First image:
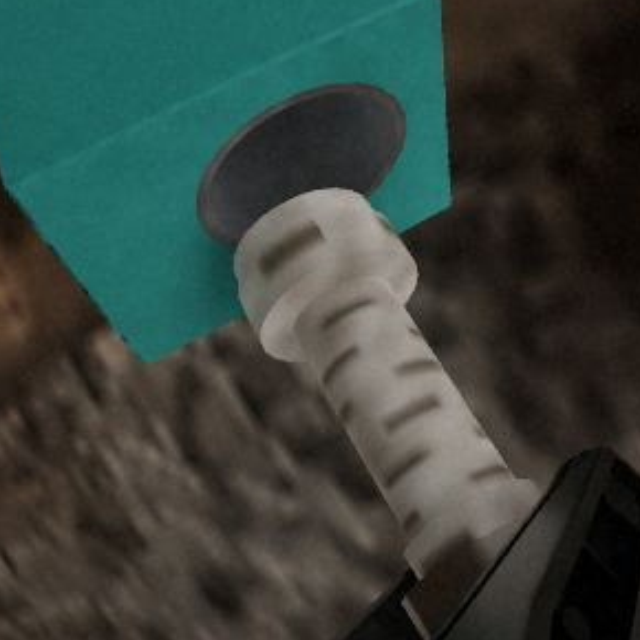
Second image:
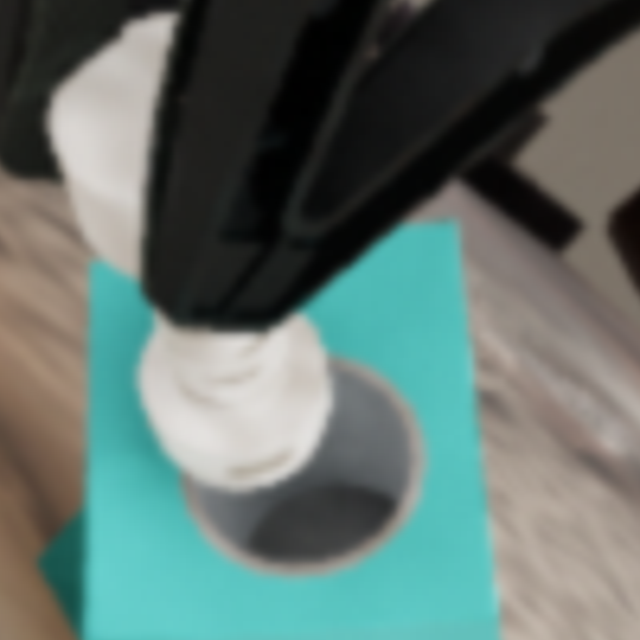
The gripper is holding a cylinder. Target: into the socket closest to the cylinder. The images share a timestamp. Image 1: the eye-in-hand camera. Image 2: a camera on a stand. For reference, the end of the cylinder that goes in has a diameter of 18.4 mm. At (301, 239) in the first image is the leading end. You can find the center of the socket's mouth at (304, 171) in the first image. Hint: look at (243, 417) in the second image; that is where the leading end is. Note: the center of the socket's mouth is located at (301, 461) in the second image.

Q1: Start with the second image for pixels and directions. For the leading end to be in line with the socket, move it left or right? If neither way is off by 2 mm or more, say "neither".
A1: right

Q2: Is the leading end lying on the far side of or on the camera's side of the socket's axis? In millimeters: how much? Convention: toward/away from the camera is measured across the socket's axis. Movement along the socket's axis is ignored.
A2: far side, 4.7 mm

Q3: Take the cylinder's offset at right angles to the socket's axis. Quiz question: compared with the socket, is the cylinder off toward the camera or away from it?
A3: Away from it

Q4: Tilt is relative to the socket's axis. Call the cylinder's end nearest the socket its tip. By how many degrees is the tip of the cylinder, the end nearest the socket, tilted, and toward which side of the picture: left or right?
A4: 3° to the left
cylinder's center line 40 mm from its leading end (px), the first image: (489, 550)
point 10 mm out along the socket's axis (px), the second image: (287, 418)
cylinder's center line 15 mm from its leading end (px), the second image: (225, 344)
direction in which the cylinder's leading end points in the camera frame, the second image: [0.17, 0.52, 0.84]
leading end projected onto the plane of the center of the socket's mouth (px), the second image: (250, 436)
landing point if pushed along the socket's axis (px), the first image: (285, 210)

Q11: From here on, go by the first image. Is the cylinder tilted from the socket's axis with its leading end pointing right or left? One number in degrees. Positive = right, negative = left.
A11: +1

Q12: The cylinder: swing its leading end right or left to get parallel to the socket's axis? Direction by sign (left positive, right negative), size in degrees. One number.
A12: +1

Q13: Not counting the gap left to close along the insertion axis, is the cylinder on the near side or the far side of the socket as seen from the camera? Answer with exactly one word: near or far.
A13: far

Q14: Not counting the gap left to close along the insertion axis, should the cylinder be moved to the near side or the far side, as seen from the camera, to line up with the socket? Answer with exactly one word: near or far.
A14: near
